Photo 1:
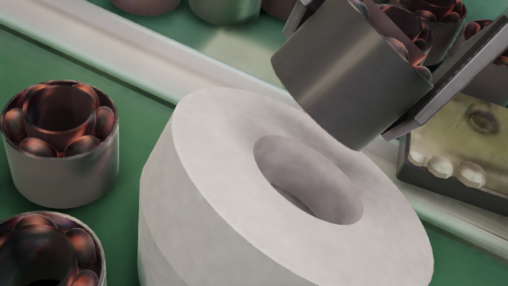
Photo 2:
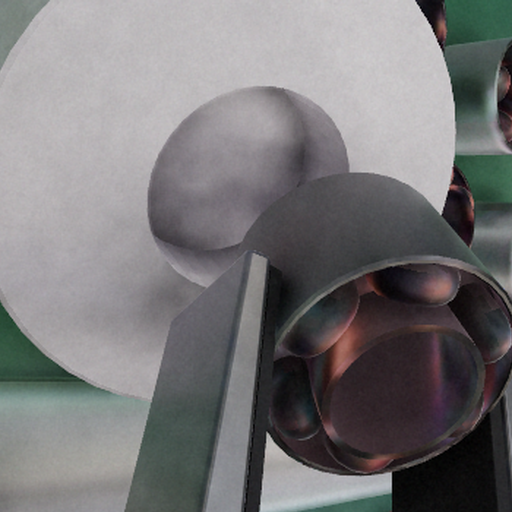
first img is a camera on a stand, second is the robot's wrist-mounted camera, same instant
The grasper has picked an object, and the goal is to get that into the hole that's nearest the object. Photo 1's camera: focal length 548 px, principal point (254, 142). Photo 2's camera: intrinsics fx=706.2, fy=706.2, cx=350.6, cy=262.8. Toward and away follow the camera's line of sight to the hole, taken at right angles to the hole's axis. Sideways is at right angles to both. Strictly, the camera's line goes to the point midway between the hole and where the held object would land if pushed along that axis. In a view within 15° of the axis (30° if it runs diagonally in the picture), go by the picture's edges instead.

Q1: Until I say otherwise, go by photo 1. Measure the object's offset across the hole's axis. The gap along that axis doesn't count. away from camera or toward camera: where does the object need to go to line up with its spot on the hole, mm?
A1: toward camera, 5 mm

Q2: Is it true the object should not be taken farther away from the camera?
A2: Yes

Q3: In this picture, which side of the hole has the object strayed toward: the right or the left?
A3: It has strayed toward the left.

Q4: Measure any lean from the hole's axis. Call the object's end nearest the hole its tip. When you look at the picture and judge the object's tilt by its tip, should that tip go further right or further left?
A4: The tip should go further right.

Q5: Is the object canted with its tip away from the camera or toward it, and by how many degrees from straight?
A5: Tip toward the camera, 8.7°
